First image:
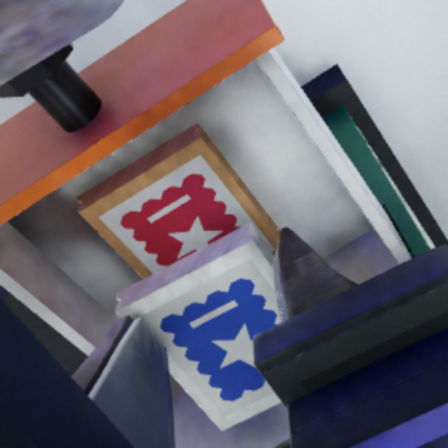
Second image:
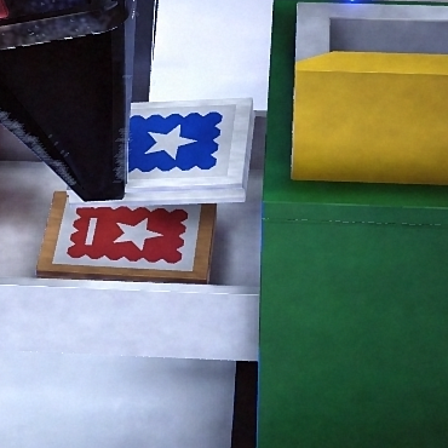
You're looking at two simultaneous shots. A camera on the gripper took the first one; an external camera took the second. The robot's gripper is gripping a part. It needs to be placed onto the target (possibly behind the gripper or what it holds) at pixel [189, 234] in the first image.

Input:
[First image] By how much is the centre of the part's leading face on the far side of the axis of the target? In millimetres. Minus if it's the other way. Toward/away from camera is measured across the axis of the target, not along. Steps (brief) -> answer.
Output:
The first image: leading end at (234, 323), target at (189, 234)
The second image: leading end at (164, 161), target at (128, 233)
Let g be the gap along the axis, d the offset away from the first image's camera, and s the offset to the right in the first image
s ≈ 4.2 mm
In the first image it looks 20.5 mm out along the axis: 0.64 g + 0.77 d - 0.01 s = 20.5
In the second image it looks 17.0 mm out along the axis: 0.77 g - 0.3 d + 0.56 s = 17.0
Solving: g = 22.2 mm, d = 8.2 mm
Final answer: 8.2
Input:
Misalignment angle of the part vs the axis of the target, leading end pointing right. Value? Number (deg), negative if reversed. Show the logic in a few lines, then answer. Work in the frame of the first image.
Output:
Leading end at (234, 323)
10 mm back along its center line: (238, 356)
If it were straight, that would be at (244, 358)
The difference has a component of 5.3 px left
At about 4.99 px/mm, that's 5.3 / 4.99 = 1.1 mm
Its tail end leans asin(1.1 / 10) = 6° that way, so its leading end points right
Final answer: 6
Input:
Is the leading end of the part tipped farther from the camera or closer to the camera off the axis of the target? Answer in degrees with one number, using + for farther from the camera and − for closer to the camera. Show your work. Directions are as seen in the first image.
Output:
Leading end at (234, 323)
10 mm back along its center line: (238, 356)
If it were straight, that would be at (244, 358)
The difference has a component of 3.1 px closer to the camera
At about 3.35 px/mm, that's 3.1 / 3.35 = 0.9 mm
Its tail end leans asin(0.9 / 10) = 5° that way, so its leading end points farther from the camera
Final answer: 5
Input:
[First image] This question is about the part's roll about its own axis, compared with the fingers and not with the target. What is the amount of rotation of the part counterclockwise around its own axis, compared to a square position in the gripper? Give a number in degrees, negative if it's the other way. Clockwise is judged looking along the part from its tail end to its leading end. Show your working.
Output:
Across its leading end, its midline runs from (170, 355) to (299, 290)
Square in the fingers, that would run from (171, 356) to (298, 289)
So it's rolled about 1° clockwise
Final answer: -1
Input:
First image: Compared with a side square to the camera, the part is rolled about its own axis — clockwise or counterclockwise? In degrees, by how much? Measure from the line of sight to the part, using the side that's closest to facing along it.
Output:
25° counterclockwise
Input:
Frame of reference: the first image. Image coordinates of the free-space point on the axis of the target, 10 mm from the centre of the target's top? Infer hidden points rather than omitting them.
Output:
(197, 263)
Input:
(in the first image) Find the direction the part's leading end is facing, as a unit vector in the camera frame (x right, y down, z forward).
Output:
[-0.13, -0.50, 0.85]
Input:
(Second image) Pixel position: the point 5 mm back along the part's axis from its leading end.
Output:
(161, 145)
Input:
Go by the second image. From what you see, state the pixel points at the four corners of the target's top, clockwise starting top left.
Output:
(54, 189), (218, 199), (206, 281), (34, 270)
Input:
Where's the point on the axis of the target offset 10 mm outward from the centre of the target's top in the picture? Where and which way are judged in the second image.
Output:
(126, 202)
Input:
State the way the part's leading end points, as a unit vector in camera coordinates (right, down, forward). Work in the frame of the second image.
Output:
[0.16, 0.74, 0.66]
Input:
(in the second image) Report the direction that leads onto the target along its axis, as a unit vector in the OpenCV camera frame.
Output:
[0.03, 0.78, 0.62]
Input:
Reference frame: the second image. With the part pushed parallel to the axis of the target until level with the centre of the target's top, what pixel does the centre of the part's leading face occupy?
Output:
(165, 233)
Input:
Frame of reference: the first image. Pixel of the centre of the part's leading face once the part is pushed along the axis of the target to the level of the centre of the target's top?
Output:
(214, 256)
